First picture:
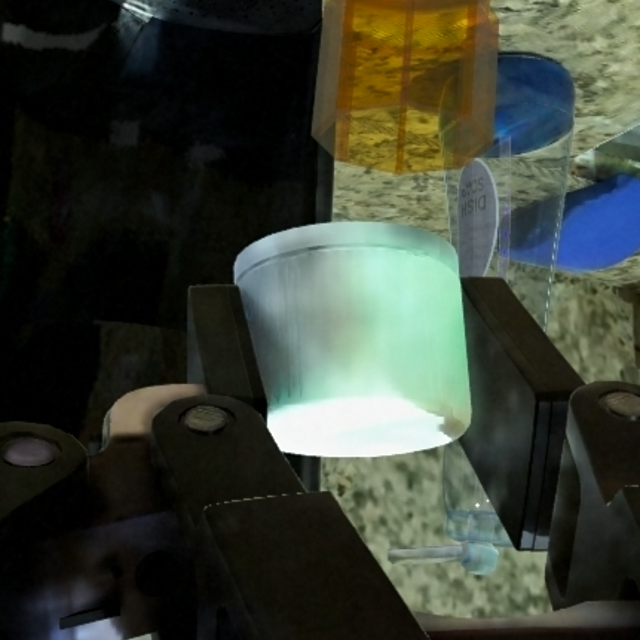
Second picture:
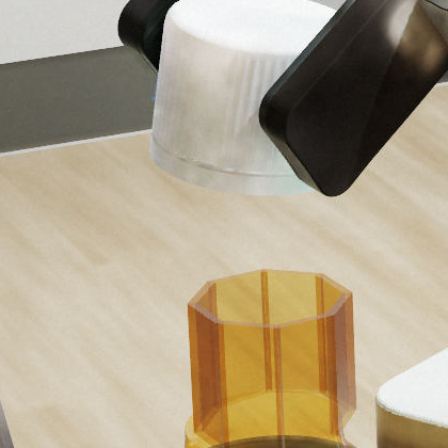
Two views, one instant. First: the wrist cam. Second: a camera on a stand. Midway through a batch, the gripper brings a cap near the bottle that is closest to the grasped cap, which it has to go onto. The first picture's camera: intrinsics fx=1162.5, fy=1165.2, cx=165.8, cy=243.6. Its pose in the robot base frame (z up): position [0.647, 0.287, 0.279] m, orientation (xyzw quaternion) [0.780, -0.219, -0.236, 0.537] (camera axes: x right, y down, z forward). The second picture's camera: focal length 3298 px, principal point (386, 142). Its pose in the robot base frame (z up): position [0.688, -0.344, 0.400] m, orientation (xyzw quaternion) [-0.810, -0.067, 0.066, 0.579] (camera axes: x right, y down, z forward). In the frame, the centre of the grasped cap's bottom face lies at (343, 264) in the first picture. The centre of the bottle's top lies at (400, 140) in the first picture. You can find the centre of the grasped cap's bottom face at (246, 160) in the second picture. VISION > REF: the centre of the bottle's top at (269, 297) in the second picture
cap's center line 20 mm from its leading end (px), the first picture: (349, 400)
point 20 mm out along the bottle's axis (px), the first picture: (391, 266)
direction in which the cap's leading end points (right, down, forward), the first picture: [0.02, -0.92, 0.39]
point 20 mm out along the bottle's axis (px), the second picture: (264, 181)
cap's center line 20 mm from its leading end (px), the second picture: (258, 44)
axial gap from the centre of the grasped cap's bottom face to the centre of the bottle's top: 21 mm
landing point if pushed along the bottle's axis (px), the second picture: (252, 283)
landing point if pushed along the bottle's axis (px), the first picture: (356, 128)
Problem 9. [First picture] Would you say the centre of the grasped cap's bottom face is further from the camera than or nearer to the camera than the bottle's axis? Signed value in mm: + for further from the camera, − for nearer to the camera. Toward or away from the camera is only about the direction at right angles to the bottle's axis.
-3
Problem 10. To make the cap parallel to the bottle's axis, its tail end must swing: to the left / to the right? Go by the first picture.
left
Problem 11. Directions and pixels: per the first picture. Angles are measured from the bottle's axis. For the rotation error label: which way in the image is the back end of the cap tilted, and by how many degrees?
Right, 7°
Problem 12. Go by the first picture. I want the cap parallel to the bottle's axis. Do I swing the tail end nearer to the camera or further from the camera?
further
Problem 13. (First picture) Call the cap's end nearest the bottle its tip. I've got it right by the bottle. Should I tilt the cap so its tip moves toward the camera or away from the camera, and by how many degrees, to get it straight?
Tip toward the camera, 4°
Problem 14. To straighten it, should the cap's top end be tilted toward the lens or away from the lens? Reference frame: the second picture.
Away from the lens, 2 degrees.
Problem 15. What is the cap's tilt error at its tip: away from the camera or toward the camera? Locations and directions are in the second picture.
The tip is off by 2° away from the camera.
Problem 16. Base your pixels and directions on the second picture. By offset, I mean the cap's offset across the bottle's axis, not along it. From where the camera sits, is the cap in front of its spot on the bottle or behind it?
behind
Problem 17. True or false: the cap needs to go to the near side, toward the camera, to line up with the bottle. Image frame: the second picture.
True
